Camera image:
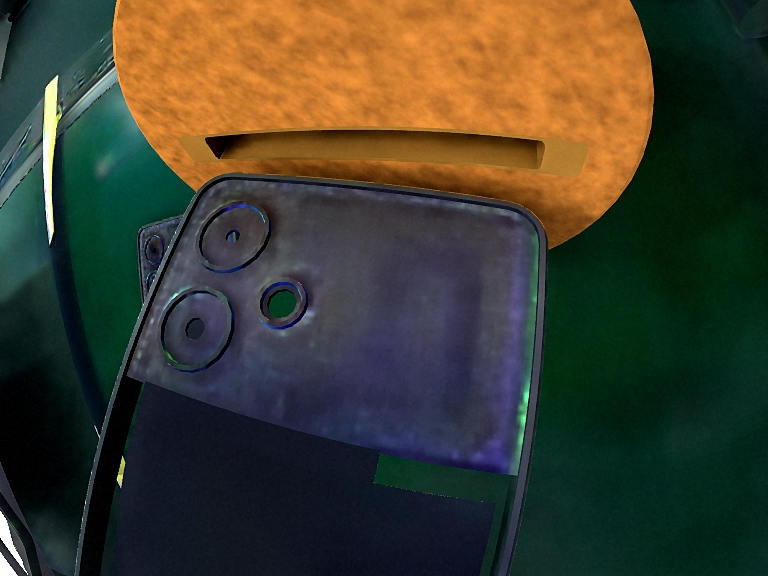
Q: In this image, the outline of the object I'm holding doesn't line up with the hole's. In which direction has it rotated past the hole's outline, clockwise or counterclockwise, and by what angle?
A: Clockwise, 4.3°.

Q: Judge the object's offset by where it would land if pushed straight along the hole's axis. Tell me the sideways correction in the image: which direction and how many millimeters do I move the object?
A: Left, 4.1 mm

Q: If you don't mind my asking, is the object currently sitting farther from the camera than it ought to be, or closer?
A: farther
